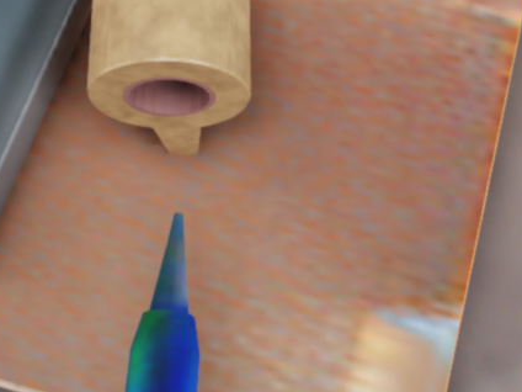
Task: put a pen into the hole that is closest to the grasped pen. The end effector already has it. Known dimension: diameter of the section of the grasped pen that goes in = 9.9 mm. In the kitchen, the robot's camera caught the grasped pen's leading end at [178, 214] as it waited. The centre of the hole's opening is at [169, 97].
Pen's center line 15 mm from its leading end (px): [170, 297]
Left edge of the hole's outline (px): [128, 96]
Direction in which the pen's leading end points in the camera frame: [0.04, -0.88, 0.47]

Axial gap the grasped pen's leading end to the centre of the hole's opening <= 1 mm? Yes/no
No
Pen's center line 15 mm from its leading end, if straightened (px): [176, 299]
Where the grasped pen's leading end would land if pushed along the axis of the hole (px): [181, 78]
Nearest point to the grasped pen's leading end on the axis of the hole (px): [166, 228]

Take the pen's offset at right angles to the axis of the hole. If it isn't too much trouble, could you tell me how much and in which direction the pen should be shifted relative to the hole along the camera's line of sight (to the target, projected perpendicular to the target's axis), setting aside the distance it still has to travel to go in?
8 mm away from the camera

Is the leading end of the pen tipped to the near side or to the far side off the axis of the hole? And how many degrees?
5 deg to the far side

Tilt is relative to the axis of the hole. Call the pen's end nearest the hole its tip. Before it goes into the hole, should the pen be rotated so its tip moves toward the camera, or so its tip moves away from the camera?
It should be rotated so its tip moves toward the camera.

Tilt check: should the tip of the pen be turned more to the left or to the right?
left
